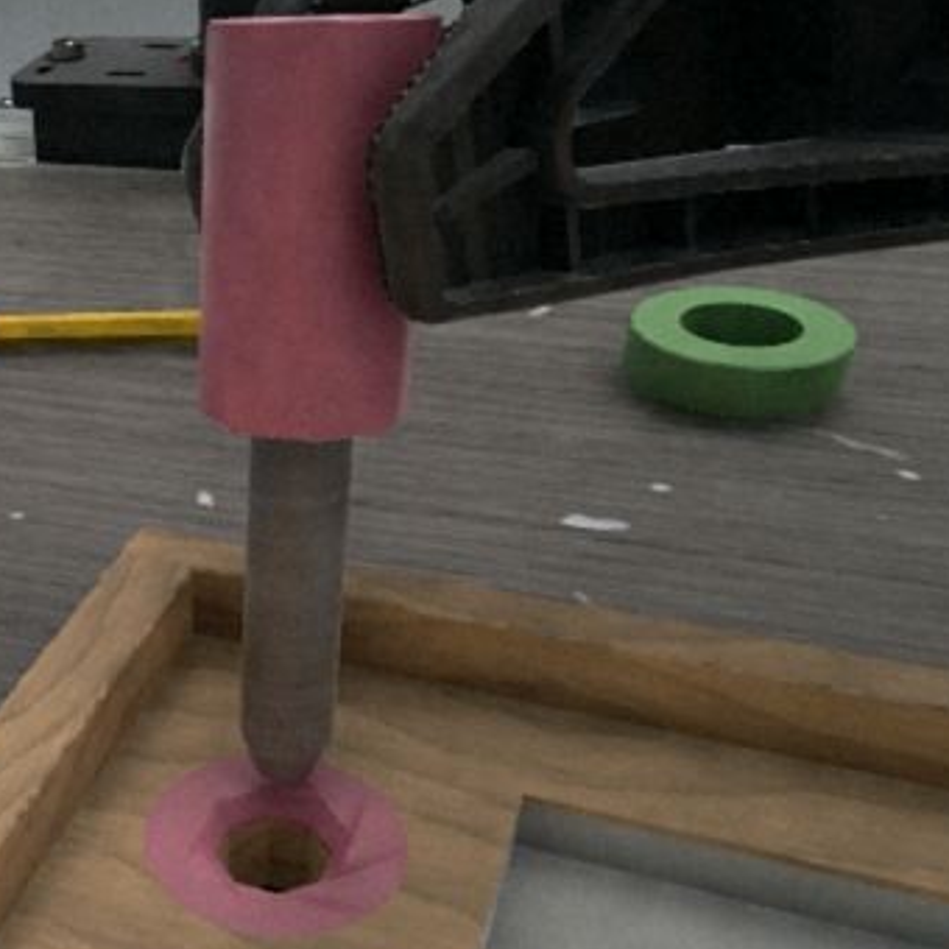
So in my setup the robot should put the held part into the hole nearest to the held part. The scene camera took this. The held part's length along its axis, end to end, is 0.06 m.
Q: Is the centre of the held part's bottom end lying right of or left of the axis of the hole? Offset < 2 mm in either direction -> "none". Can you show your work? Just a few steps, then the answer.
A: Leading end at (284, 769), hole at (274, 838)
Gap along the axis ≈ 1.8 mm
Pushed straight in, it lands at (283, 784)
Its miss has a component of 7.2 px right
Scale that way ≈ 11.75 px/mm
Offset = 7.2 / 11.75 = 0.6 mm
Answer: none
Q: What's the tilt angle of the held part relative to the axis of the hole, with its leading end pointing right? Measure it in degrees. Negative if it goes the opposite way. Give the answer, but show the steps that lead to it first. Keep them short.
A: Leading end at (284, 769)
50 mm back along its center line: (315, 169)
If it were straight, that would be at (307, 197)
The difference has a component of 7.8 px right
At about 14.67 px/mm, that's 7.8 / 14.67 = 0.5 mm
Its rear end leans asin(0.5 / 50) = 1° that way, so its leading end points left
Answer: -1
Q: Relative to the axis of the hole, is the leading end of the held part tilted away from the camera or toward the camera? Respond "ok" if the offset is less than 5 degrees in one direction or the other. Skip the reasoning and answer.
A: Toward
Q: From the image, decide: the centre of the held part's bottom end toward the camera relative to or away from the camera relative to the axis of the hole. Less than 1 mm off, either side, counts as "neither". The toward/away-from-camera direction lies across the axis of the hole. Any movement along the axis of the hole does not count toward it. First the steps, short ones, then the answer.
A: Leading end at (284, 769), hole at (274, 838)
Gap along the axis ≈ 1.8 mm
Pushed straight in, it lands at (283, 784)
Its miss has a component of 54.6 px away from the camera
Scale that way ≈ 7.87 px/mm
Offset = 54.6 / 7.87 = 6.9 mm
Answer: Away
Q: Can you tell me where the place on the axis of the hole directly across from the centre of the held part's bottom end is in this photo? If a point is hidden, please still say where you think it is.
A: (274, 822)
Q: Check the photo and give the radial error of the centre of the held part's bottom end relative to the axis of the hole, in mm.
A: 7.0 mm
